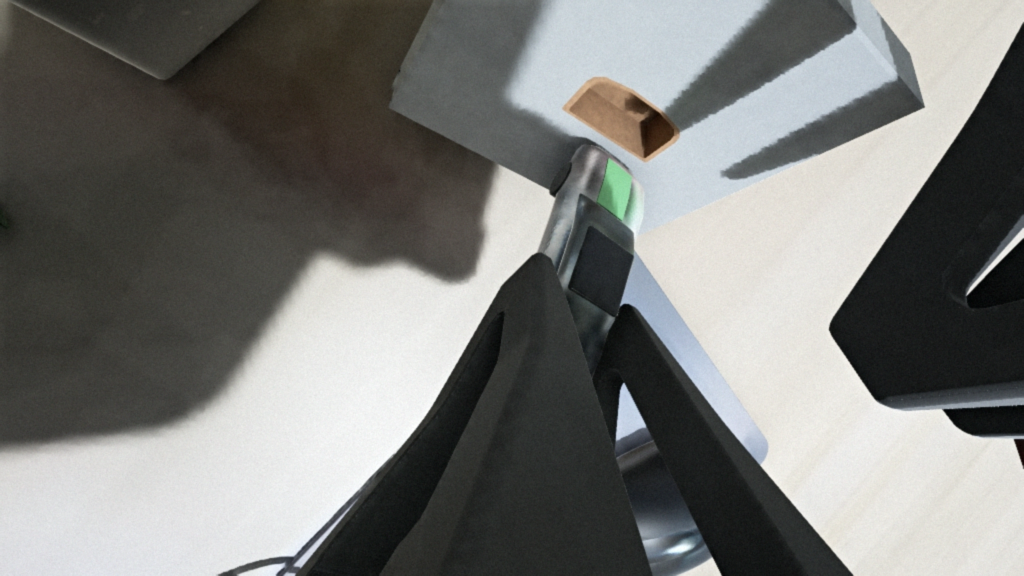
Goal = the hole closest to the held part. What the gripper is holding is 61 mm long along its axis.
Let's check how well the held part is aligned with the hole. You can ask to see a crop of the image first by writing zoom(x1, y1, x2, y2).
zoom(450, 10, 760, 320)
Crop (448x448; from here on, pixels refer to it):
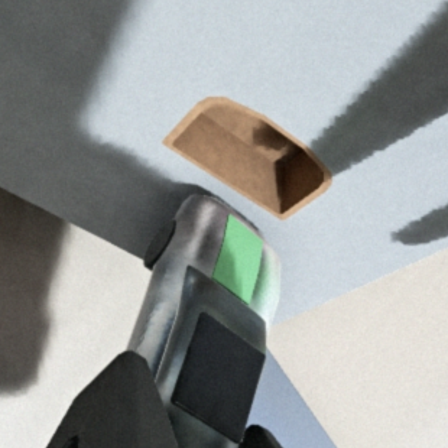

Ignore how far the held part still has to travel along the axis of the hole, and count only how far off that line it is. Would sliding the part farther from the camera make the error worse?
Yes

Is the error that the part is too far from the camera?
Yes

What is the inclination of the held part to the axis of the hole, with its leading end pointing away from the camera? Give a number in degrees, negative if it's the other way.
+3

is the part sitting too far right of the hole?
no

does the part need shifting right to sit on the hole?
yes

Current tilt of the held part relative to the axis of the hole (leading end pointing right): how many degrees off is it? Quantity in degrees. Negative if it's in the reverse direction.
+12

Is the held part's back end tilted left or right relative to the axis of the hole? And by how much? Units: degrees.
left, 12°
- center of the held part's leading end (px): (235, 222)
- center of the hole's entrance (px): (255, 160)
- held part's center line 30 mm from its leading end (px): (187, 365)
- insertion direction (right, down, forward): [0.14, -0.92, 0.37]
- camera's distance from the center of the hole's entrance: 11.1 cm
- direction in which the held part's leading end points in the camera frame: [0.34, -0.87, 0.35]
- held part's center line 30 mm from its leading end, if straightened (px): (226, 374)
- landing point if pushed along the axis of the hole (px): (236, 215)
